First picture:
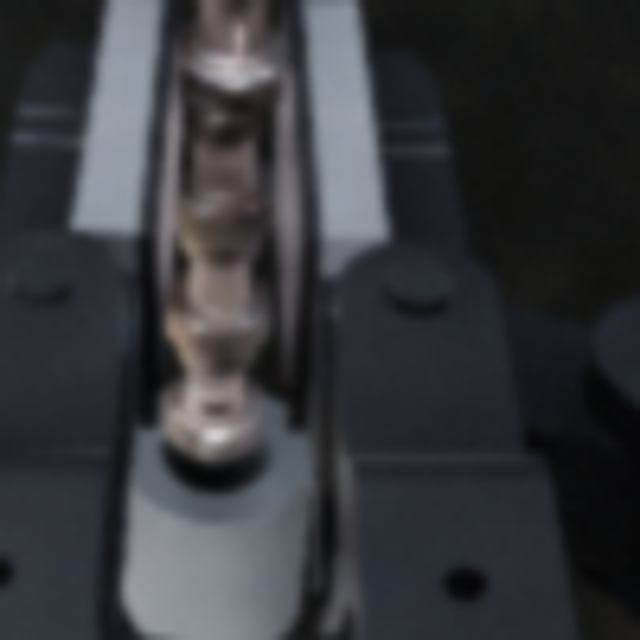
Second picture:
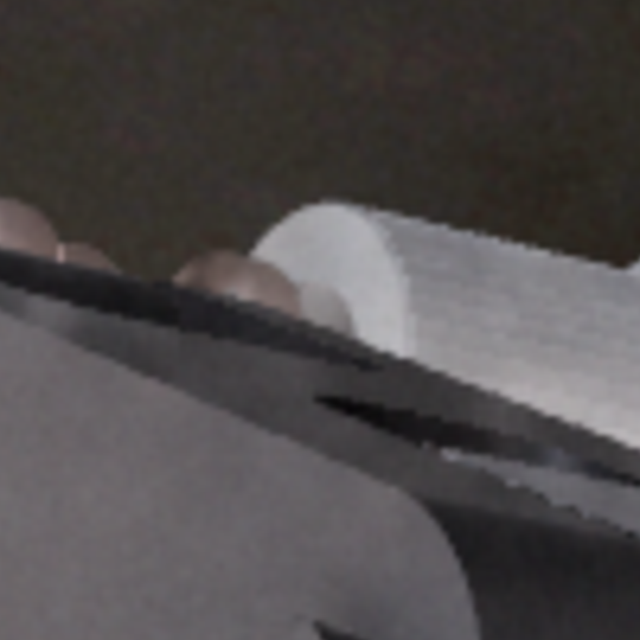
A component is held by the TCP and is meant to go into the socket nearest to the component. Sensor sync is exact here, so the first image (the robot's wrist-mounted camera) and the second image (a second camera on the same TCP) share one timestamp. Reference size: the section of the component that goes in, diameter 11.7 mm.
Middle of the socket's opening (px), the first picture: (216, 451)
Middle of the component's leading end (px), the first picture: (214, 430)
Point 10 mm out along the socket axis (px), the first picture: (218, 392)
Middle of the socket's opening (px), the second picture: (297, 380)
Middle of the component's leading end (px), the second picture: (262, 359)
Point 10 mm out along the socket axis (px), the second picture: (154, 351)
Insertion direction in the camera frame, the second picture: [0.80, 0.16, 0.58]
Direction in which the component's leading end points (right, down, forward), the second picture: [0.80, 0.17, 0.57]
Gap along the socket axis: 1.8 mm
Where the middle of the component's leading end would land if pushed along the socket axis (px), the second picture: (286, 364)
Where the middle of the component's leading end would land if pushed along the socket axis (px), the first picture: (213, 440)

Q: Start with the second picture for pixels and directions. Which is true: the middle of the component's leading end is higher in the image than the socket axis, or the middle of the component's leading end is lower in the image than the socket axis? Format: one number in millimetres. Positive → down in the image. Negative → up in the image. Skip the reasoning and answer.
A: -0.8

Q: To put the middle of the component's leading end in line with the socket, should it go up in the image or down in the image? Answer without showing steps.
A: Down

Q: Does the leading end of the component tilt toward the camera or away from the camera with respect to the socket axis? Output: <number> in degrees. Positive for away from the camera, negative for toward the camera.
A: -1

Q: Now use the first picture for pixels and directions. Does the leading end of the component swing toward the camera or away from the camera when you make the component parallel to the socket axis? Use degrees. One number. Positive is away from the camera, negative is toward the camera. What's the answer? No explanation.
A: 1
